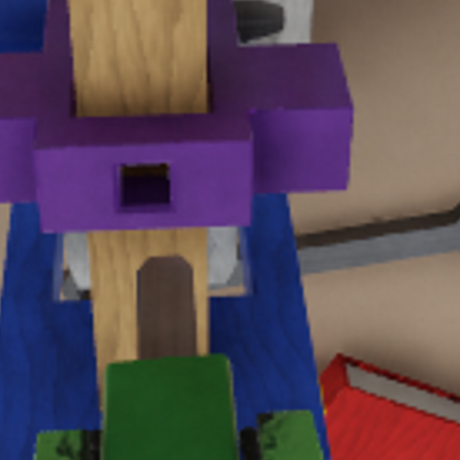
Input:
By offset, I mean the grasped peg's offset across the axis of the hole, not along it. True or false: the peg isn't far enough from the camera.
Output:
True
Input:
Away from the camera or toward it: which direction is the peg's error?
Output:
Toward the camera.
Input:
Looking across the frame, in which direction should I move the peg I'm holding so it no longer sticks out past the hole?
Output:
To the left.
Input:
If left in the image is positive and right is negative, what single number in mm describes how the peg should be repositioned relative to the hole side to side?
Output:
+3.0 mm
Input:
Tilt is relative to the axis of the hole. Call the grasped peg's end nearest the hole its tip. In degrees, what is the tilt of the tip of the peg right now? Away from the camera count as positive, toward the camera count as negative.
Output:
+3.9°
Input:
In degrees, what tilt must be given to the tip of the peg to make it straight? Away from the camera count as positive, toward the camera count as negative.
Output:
-3.9°
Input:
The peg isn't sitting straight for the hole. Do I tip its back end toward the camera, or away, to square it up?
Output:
Away
